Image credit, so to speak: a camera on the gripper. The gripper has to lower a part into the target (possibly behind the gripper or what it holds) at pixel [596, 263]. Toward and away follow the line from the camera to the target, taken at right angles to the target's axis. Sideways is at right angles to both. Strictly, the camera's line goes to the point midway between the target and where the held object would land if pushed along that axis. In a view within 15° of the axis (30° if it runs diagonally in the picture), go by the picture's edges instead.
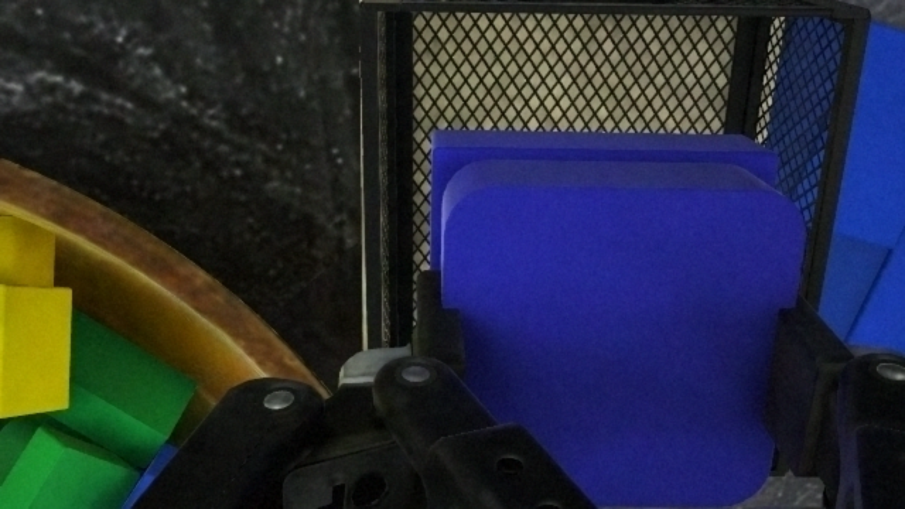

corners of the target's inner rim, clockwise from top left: [375, 9], [855, 16], [776, 471], [383, 466]

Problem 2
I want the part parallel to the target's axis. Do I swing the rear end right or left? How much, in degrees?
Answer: 3 degrees left
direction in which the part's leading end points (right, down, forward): [-0.03, -0.31, 0.95]

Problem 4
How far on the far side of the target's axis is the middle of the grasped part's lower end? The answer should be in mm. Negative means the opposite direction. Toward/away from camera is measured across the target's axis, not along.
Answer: 0.3
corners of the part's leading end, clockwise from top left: [431, 128], [747, 134], [711, 416], [427, 414]

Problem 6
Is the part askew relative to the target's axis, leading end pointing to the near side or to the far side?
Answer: far side

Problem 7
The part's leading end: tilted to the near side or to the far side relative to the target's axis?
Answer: far side

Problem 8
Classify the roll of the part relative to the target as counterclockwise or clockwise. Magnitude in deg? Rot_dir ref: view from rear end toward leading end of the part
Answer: 1 degree clockwise

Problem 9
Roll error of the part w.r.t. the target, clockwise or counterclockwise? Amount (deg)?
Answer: 1 degree clockwise
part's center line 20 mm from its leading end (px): [596, 316]
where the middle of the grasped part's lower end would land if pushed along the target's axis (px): [576, 271]
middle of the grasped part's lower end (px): [579, 280]

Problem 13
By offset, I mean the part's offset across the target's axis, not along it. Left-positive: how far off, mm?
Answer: 4.5 mm
